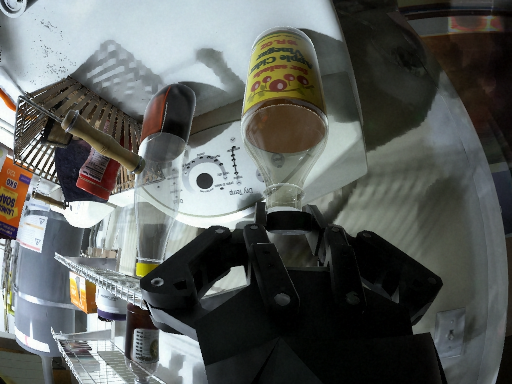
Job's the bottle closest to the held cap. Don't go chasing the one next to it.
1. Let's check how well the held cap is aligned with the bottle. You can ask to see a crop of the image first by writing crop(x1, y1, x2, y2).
crop(240, 180, 340, 280)
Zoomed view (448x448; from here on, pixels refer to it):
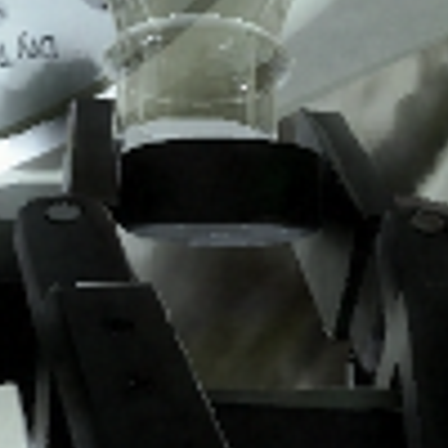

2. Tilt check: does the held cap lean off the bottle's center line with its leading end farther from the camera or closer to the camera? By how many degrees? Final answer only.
Closer, 4°

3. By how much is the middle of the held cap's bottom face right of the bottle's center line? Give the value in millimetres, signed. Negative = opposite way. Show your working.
Leading end at [221, 157], bottle at [195, 143]
Gap along the axis ≈ 1.5 mm
Pushed straight on, it lands at [221, 148]
Its miss has a component of 26.4 px right
Scale that way ≈ 6.66 px/mm
Offset = 26.4 / 6.66 = 4.0 mm
Final answer: +4.0

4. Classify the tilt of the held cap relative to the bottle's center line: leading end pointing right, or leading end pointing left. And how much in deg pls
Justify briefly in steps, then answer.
Leading end at [221, 157]
10 mm back along its center line: [220, 223]
If it were straight, that would be at [220, 222]
The difference has a component of 0.2 px right
At about 6.74 px/mm, that's 0.2 / 6.74 = 0.0 mm
Its back end leans asin(0.0 / 10) = 0° that way
Final answer: 0°

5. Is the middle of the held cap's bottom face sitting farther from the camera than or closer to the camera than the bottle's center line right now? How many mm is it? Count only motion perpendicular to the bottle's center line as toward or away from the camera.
Can't tell exactly from this view: probably between 5.0 mm closer and 6.0 mm farther. I'd look again from closer, or from another side.

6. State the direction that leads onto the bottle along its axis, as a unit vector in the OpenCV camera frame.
[0.06, -0.93, 0.36]

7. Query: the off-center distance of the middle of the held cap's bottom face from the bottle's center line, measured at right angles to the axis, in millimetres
4.6 mm

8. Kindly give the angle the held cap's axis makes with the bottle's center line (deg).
4°
